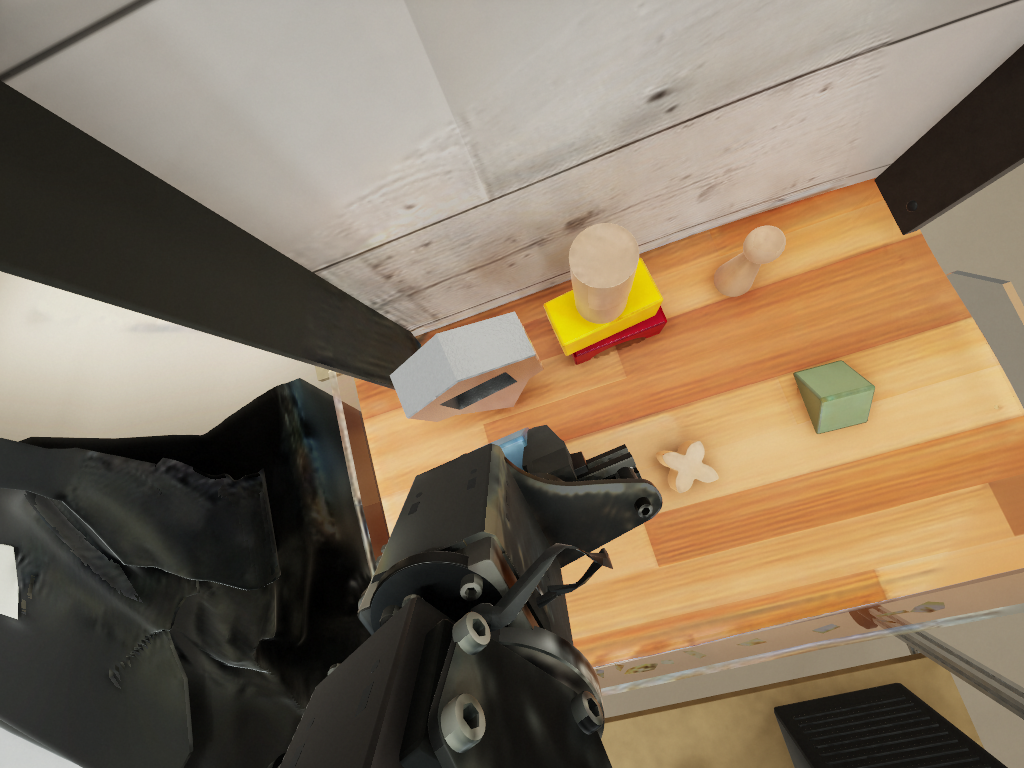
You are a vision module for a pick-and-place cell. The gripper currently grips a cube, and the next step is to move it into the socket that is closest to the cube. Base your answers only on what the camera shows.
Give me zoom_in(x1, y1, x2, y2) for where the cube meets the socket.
zoom_in(370, 330, 560, 520)
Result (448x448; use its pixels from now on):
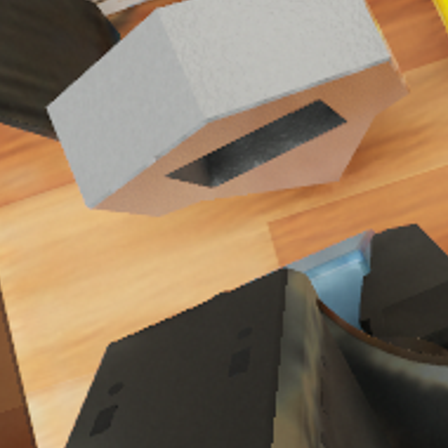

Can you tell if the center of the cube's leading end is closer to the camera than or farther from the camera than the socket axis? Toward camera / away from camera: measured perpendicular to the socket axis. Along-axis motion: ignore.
Closer

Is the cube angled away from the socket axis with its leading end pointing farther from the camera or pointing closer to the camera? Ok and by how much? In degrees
Closer, 11 degrees

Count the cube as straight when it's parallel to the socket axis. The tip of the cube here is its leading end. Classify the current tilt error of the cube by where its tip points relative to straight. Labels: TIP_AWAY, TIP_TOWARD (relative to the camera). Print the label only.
TIP_TOWARD
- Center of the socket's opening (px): [261, 147]
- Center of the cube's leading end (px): [294, 267]
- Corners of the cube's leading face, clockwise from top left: [203, 316], [238, 283], [372, 224], [359, 247]
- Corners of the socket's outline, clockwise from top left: [162, 176], [319, 98], [348, 121], [213, 188]
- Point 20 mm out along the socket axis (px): [301, 234]

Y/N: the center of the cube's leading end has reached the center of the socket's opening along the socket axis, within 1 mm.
No
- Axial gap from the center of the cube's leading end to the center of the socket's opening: 27 mm
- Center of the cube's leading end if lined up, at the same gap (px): [314, 264]
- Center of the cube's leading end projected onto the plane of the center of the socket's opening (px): [237, 140]
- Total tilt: 11 degrees
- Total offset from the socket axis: 15 mm
